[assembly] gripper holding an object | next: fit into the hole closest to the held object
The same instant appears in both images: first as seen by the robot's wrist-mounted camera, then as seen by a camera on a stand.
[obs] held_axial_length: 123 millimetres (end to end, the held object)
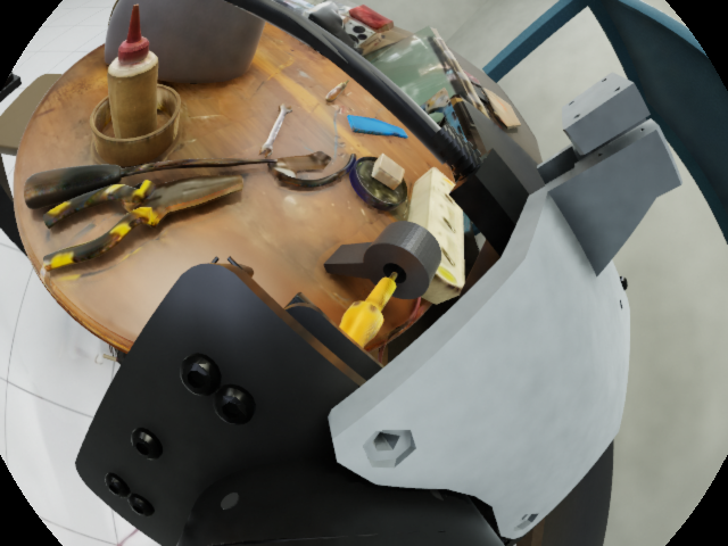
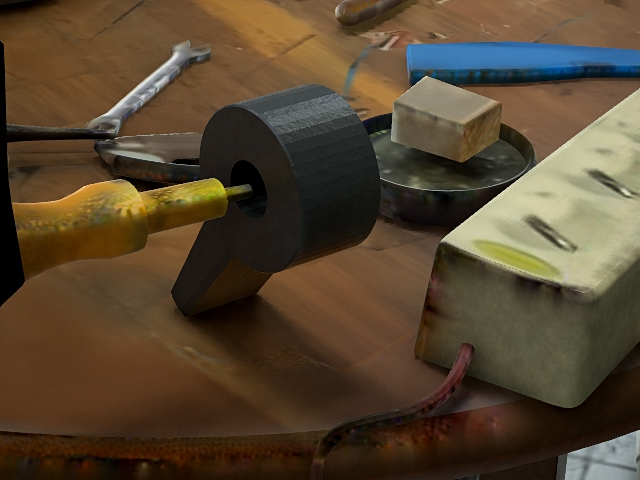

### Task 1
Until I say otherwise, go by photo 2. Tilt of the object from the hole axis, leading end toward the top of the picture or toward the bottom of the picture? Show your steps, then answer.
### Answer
Leading end at [248, 191]
50 mm back along its center line: [96, 223]
If it were straight, that would be at [97, 236]
The difference has a component of 13.2 px toward the top of the picture
At about 3.75 px/mm, that's 13.2 / 3.75 = 3.5 mm
Its rear end leans asin(3.5 / 50) = 4° that way, so its leading end points toward the bottom of the picture
=> down

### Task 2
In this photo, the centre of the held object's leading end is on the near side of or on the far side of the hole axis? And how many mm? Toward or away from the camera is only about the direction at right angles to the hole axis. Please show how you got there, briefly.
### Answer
Photo 2: leading end at [248, 191], hole at [248, 190]
Photo 1: leading end at [394, 274], hole at [394, 273]
Let g be the gap along the axis, d the offset away from photo 2's camera, and s the offset downward in photo 2
s ≈ 0.2 mm
In photo 2 it looks 0.0 mm out along the axis: 0.84 g + 0.54 d = 0.0
In photo 1 it looks 0.5 mm across the axis (right is positive): -0.96 d + 0.27 s = 0.5
Solving: g = 0.3 mm, d = -0.5 mm
=> 0.5 mm to the near side

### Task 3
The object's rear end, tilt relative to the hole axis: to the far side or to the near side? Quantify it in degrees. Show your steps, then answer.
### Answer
Leading end at [248, 191]
50 mm back along its center line: [96, 223]
If it were straight, that would be at [97, 236]
The difference has a component of 1.8 px to the near side
At about 1.77 px/mm, that's 1.8 / 1.77 = 1.0 mm
Its rear end leans asin(1.0 / 50) = 1° that way, so its leading end points to the far side
=> 1° to the near side
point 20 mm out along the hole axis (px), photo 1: [381, 293]
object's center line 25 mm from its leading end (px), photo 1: [379, 298]
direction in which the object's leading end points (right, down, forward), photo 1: [0.46, -0.58, 0.67]
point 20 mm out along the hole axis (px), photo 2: [190, 207]
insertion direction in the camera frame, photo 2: [0.78, -0.26, 0.57]
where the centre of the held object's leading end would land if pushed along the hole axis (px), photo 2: [249, 190]
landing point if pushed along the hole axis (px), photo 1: [395, 273]
